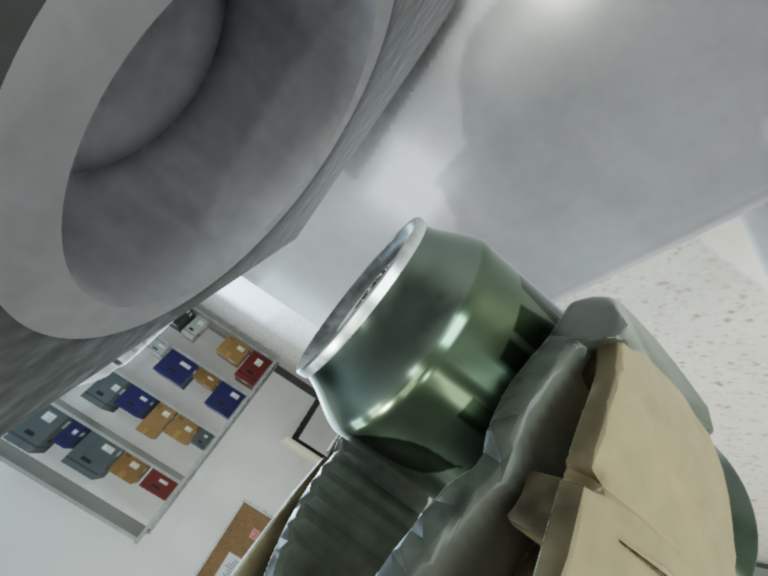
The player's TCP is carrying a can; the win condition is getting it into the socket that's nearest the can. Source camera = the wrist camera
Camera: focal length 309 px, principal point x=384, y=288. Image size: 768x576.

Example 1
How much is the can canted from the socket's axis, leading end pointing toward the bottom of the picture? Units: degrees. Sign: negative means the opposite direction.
0

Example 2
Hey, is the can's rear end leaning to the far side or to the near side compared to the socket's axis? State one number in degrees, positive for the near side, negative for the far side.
0

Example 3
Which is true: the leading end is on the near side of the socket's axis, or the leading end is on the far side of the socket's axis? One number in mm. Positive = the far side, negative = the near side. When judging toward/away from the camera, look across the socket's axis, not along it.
21.9

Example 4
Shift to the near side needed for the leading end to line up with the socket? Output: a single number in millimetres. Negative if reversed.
21.9
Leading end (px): x=356, y=290
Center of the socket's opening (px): x=261, y=162
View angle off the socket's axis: 70°
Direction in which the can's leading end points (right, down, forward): [-0.77, -0.62, -0.15]
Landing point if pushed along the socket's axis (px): x=260, y=215
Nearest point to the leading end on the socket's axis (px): x=387, y=265
